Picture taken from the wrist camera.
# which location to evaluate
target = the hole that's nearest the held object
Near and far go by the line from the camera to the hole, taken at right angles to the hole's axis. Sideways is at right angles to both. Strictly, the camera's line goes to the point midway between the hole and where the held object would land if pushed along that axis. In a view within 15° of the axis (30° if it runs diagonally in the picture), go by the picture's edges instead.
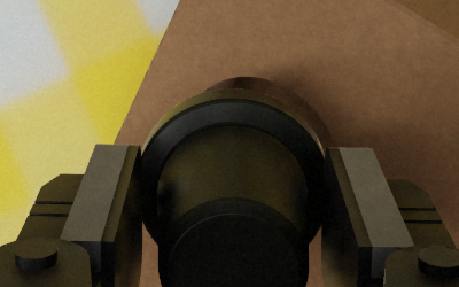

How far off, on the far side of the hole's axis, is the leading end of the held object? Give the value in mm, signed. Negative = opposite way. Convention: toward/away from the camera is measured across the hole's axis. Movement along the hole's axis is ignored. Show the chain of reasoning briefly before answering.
Leading end at (232, 175), hole at (255, 160)
Gap along the axis ≈ 18.8 mm
Pushed straight in, it lands at (277, 140)
Its miss has a component of 29.3 px nearer to the camera
Scale that way ≈ 4.7 px/mm
Offset = 29.3 / 4.7 = 6.2 mm
Answer: -6.2

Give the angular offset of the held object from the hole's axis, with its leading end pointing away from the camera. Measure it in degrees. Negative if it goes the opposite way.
19

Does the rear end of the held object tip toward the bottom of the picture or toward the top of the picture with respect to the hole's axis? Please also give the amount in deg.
18° down
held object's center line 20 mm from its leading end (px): (233, 229)
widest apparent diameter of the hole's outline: 175 px
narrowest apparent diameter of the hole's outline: 147 px
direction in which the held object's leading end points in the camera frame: [0.05, -0.25, 0.97]
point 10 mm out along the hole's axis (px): (232, 179)
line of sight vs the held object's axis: 23°
